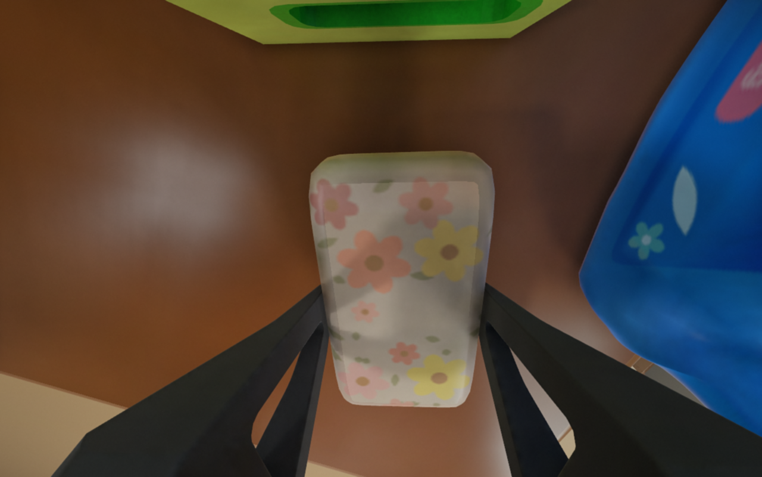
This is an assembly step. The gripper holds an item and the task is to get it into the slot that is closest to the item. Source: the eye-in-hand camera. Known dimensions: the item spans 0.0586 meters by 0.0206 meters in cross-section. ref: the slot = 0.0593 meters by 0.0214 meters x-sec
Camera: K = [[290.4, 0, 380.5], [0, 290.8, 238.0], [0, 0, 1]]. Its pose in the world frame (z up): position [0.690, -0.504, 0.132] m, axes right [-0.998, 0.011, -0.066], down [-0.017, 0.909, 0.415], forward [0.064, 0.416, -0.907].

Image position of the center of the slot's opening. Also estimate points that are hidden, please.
[402, 15]

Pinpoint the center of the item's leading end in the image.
[398, 154]

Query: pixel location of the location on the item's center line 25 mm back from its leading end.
[400, 228]

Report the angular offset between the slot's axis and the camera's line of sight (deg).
77

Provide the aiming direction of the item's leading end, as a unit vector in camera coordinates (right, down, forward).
[-0.05, -0.90, -0.43]

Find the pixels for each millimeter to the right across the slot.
3.7

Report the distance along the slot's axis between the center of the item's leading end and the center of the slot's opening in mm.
35.9 mm

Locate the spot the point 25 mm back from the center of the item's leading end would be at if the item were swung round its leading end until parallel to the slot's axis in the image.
[397, 229]

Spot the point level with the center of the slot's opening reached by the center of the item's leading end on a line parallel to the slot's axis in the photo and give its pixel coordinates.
[400, 10]

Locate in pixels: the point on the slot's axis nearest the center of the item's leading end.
[400, 151]

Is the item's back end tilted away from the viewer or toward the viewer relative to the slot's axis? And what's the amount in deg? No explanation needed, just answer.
1° away

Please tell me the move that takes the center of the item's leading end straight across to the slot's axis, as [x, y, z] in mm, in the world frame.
[-0.5, 0.0, -4.9]

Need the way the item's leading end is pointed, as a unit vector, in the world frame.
[0.03, -1.00, 0.02]

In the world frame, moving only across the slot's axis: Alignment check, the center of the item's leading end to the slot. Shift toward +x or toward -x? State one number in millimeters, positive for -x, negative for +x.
0.5

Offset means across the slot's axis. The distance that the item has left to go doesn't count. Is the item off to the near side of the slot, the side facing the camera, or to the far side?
near

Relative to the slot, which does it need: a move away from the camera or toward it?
away

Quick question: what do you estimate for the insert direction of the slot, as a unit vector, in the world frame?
[0.00, -1.00, 0.00]

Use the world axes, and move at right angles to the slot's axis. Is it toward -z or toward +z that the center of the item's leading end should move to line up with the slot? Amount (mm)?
4.9 mm -z

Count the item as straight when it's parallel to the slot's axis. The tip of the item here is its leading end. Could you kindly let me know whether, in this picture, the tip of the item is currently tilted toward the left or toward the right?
The tip is tilted toward the left.

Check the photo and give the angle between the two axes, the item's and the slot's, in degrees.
2
